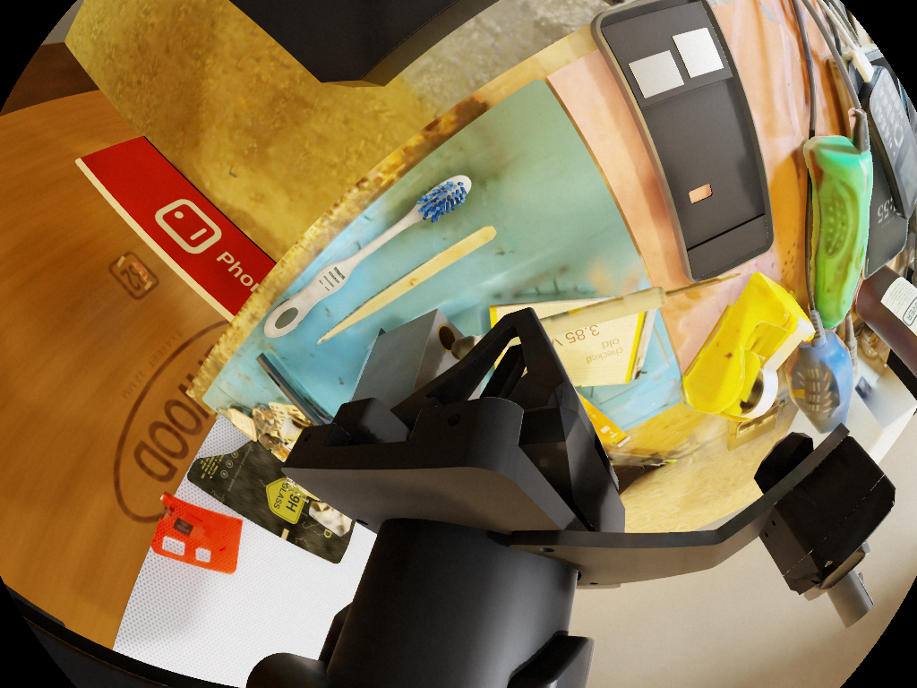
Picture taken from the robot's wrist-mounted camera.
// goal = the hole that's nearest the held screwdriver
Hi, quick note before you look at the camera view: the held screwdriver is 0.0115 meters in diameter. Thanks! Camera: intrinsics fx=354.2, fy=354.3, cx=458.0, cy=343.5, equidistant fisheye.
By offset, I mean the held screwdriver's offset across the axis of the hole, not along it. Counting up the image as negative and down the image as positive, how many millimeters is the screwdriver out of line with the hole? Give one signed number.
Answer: +7.5 mm
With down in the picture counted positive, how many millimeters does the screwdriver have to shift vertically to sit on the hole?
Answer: -7.5 mm
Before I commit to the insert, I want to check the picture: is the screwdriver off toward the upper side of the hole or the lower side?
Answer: It's off toward the lower side in the picture.
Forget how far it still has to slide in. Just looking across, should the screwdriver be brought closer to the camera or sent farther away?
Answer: closer
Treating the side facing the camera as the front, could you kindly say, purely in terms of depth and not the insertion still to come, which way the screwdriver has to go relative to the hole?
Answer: Toward the front
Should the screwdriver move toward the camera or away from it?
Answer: toward
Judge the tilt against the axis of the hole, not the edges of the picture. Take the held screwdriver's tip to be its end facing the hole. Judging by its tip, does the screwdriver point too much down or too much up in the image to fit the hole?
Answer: up
